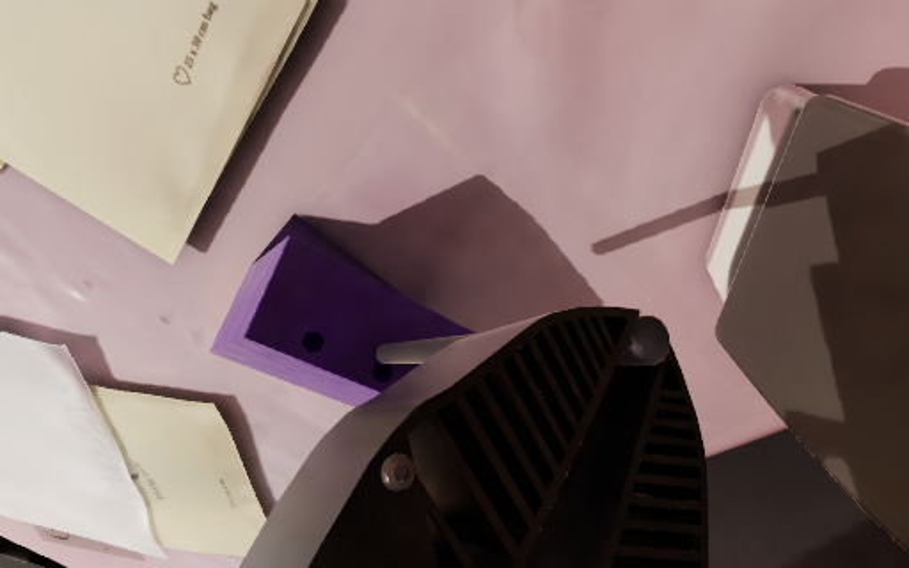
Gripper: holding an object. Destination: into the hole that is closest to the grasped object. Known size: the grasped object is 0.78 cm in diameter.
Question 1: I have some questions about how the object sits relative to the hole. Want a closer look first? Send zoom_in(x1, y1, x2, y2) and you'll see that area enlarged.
zoom_in(260, 260, 440, 440)
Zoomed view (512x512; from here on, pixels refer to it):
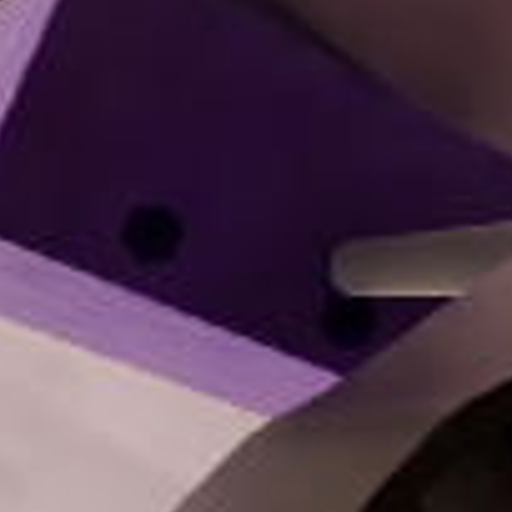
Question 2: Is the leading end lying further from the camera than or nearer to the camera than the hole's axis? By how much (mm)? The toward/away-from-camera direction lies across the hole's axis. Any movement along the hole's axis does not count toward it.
nearer, 5.0 mm
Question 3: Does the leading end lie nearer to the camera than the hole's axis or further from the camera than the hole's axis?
nearer
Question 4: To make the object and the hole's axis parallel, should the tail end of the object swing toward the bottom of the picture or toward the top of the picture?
up
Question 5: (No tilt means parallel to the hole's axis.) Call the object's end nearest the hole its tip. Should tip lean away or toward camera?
toward
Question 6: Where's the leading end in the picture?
x=355, y=267
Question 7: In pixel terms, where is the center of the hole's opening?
x=349, y=318
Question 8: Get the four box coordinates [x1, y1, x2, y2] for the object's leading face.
[328, 240, 382, 295]
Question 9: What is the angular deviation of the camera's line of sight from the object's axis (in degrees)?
17°
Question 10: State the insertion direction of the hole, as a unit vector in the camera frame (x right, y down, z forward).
[-0.60, 0.20, 0.78]
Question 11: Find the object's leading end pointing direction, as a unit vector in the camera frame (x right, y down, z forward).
[-0.42, 0.14, 0.90]
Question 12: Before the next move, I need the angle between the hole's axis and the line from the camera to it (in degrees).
29°
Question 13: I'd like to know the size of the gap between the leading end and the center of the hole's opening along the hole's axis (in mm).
12.8 mm
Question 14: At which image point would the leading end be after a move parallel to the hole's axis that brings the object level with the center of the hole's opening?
x=313, y=275
